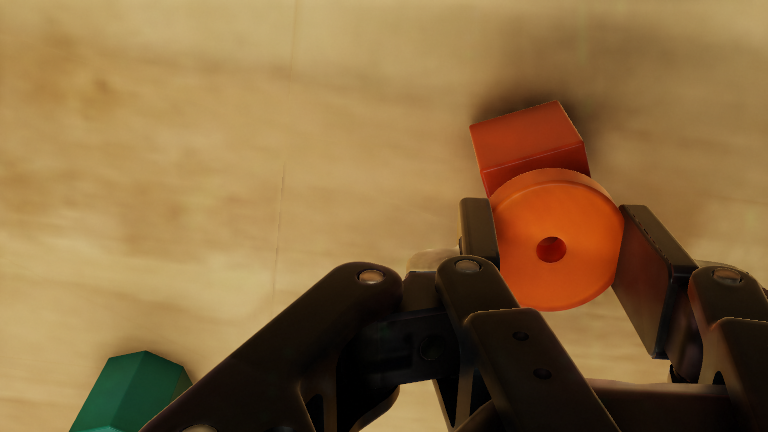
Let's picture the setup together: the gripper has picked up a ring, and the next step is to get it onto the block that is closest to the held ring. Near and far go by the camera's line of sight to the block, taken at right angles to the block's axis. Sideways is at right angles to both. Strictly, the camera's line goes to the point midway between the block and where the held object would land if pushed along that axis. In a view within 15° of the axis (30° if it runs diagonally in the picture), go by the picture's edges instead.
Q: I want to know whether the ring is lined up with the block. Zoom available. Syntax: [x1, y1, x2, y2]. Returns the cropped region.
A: [440, 100, 730, 390]
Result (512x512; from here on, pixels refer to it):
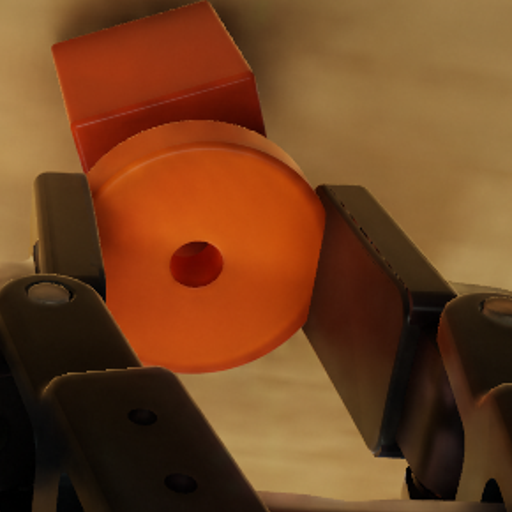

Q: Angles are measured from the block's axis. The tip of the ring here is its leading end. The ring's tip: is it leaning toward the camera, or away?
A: away

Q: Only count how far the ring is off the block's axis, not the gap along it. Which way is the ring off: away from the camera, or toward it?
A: away

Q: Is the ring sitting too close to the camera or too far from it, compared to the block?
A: Too far

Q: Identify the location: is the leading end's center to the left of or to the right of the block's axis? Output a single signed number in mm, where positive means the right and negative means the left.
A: -1.8

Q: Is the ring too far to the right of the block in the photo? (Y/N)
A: N
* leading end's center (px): [188, 234]
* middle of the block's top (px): [183, 191]
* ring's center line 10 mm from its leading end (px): [199, 265]
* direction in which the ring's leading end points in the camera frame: [0.07, -0.41, 0.91]
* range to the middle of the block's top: 18.3 cm
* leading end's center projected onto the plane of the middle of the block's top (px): [176, 203]
